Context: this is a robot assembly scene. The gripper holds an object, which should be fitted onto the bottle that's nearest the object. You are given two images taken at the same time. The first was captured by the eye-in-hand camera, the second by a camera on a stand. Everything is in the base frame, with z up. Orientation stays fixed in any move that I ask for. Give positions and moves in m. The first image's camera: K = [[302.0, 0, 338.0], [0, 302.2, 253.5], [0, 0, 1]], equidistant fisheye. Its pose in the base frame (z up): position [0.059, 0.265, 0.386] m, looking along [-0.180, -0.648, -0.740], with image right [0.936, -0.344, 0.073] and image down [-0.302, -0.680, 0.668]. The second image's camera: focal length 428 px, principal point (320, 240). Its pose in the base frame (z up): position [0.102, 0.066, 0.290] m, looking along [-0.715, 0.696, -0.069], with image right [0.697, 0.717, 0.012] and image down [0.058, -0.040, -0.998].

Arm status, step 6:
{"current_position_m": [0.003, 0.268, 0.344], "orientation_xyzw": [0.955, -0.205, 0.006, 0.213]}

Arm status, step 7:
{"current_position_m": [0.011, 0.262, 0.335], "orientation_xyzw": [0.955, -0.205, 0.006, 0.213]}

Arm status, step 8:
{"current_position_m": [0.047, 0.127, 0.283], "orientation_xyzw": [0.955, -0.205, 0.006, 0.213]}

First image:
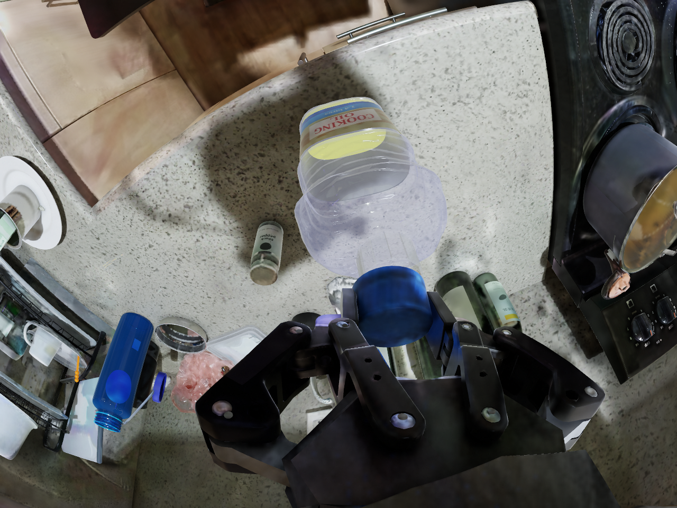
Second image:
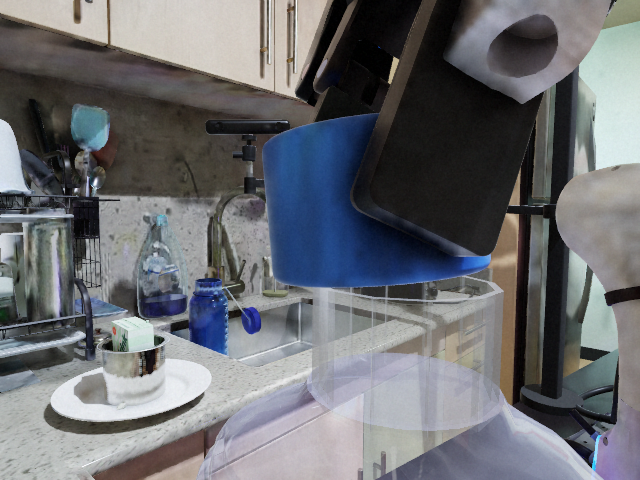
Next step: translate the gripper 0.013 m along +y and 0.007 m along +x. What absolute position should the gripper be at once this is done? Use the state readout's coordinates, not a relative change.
[0.054, 0.140, 0.283]

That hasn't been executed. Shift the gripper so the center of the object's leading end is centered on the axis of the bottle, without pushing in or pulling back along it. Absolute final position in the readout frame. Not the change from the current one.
[0.051, 0.130, 0.283]
